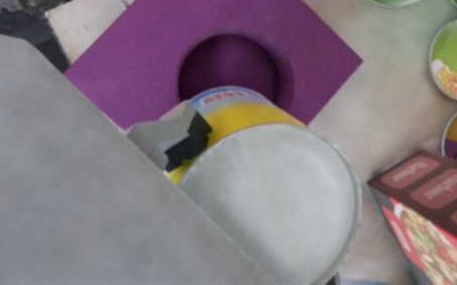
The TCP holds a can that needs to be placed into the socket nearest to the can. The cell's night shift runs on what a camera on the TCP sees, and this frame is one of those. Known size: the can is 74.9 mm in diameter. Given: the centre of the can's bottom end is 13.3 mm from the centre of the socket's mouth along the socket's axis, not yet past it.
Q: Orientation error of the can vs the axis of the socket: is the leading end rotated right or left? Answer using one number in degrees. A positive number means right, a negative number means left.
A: -6.0

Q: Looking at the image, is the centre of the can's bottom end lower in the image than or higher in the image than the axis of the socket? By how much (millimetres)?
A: 36.9 mm lower
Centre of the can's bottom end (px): (227,148)
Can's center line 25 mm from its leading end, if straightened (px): (232,158)
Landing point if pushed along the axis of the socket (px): (225,144)

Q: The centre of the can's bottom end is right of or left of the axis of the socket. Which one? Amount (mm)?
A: 6.7 mm left

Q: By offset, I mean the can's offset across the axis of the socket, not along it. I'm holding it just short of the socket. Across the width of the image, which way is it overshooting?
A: To the left.
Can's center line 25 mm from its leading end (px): (237,165)
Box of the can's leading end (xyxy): [162, 86, 287, 207]

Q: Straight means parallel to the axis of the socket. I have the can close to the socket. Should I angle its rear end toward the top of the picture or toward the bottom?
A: Top
